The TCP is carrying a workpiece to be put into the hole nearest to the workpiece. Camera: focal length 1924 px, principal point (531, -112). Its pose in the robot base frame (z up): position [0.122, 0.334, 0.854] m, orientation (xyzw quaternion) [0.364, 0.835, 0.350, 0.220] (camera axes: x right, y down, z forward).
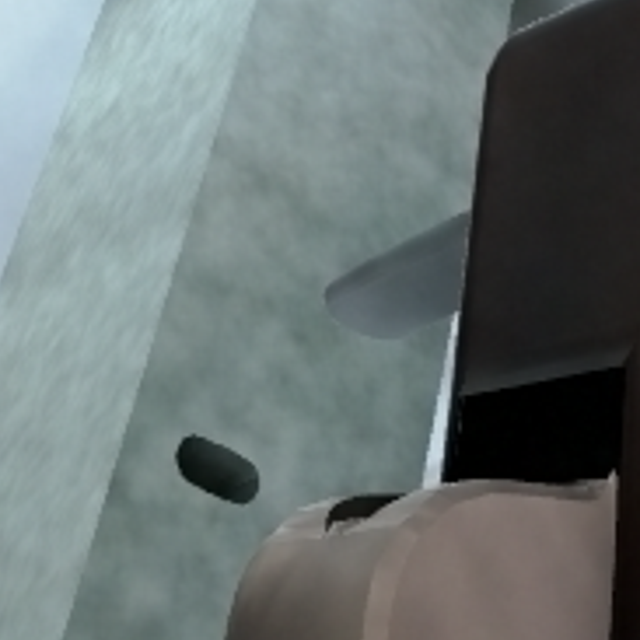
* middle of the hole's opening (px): (218, 470)
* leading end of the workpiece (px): (353, 316)
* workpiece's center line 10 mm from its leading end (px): (420, 282)
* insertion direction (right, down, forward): [-0.64, 0.45, 0.62]
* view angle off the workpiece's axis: 31 deg
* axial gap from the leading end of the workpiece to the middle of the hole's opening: 22.4 mm
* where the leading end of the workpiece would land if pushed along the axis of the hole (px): (189, 405)
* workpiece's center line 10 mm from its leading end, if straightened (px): (437, 271)
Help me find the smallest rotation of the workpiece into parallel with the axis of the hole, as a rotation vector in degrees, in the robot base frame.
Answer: [0, -8, -6]
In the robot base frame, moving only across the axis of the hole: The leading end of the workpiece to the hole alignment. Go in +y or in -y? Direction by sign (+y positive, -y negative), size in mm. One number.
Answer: 3.8
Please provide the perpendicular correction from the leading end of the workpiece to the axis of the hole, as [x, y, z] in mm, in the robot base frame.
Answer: [0.0, 3.8, 4.1]
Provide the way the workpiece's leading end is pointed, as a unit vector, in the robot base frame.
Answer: [0.99, 0.11, -0.13]
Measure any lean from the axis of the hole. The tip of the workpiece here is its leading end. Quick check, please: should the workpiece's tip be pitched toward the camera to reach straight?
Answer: Yes
